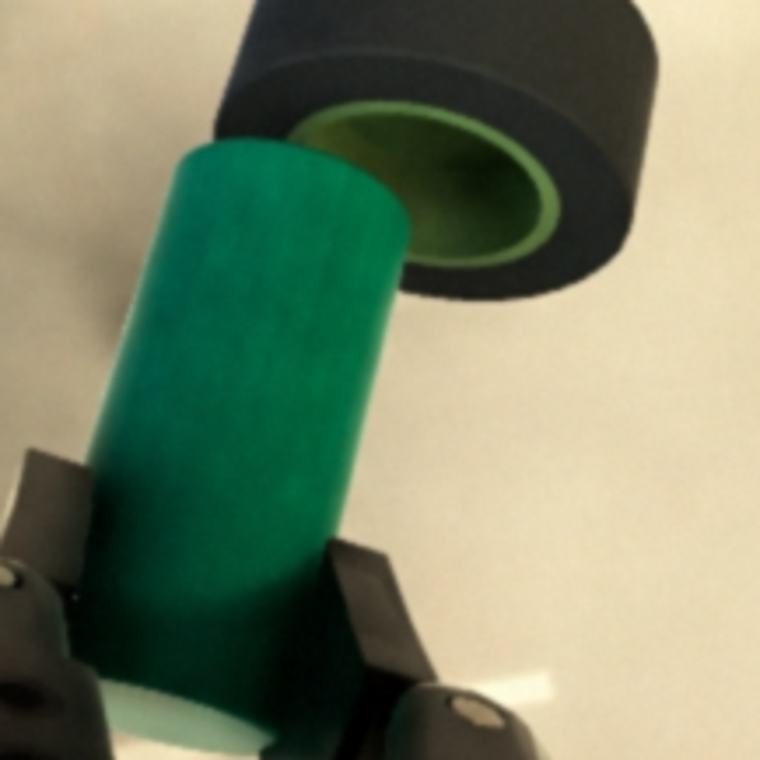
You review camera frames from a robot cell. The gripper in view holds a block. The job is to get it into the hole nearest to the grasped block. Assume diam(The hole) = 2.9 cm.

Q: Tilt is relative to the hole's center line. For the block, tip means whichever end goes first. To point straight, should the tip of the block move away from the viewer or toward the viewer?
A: away

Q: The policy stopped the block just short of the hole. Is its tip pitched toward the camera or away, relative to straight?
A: Its tip is pitched toward the camera.

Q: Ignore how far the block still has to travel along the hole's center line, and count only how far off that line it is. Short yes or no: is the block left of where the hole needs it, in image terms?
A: Yes

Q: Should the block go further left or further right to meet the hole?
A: right

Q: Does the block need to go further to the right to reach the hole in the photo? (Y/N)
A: Y
